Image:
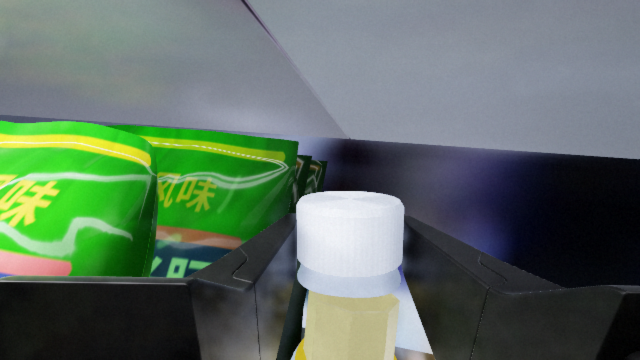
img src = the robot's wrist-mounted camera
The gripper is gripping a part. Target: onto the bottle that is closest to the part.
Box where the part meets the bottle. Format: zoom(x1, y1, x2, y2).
zoom(250, 150, 460, 360)
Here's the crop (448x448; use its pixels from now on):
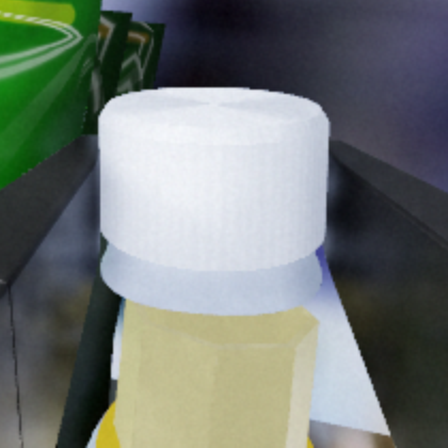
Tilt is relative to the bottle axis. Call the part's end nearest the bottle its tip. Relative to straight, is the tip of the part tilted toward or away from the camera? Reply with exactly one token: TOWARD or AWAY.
AWAY
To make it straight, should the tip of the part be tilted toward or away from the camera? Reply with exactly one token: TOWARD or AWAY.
TOWARD
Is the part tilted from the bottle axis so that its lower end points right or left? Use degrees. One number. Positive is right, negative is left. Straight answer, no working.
4
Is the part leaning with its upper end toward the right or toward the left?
Its upper end is leaning toward the left.
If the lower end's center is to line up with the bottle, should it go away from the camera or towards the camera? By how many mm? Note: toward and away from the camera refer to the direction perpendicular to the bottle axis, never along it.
towards, 2 mm
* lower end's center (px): [210, 258]
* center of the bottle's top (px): [220, 305]
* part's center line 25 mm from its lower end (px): [212, 112]
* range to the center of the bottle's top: 11.1 cm
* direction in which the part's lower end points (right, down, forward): [0.00, 0.99, 0.12]
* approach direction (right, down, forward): [-0.10, 1.00, 0.02]
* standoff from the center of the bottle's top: 7 mm
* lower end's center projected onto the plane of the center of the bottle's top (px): [206, 297]
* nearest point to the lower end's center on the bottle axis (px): [224, 265]
